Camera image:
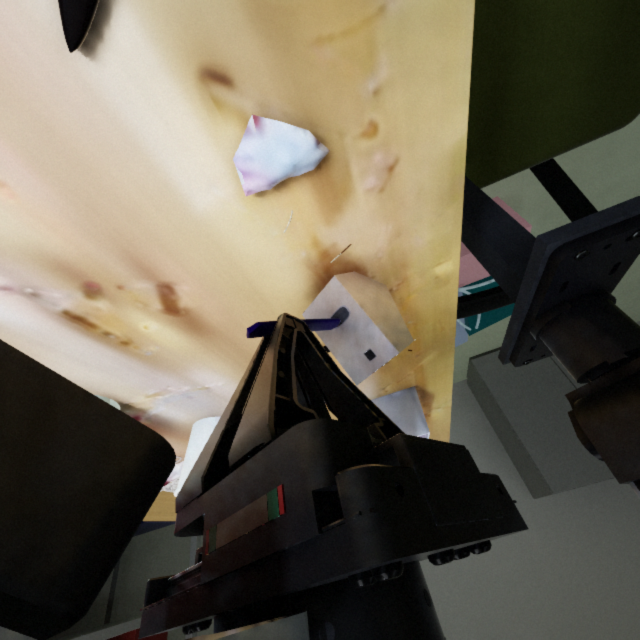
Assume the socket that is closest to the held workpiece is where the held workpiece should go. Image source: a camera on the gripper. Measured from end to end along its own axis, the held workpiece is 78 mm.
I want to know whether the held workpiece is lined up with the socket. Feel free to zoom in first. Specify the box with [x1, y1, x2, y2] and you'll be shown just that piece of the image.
[280, 260, 380, 360]
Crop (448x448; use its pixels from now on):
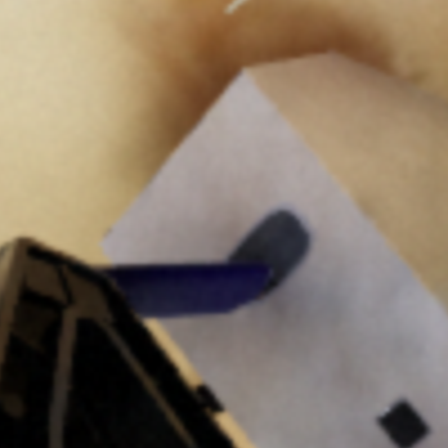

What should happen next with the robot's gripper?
Tilt the held workpiece's back end 10° down in the image and 6° farther from the camera, pivoting on its leading end. Shift the held workpiece 3.6 mm up in the image and 3.6 mm closer to the camera. Then push it straight in.

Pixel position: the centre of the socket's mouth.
[266, 256]

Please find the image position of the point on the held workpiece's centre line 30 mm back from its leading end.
[140, 294]

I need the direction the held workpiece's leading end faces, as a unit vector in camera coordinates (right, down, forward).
[0.56, -0.02, 0.83]

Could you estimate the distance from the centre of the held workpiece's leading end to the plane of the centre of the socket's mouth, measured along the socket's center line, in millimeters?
0.2 mm

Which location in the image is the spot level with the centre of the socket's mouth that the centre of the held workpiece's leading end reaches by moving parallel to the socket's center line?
[257, 286]

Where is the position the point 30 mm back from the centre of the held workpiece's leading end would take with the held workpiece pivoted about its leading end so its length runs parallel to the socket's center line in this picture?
[135, 337]
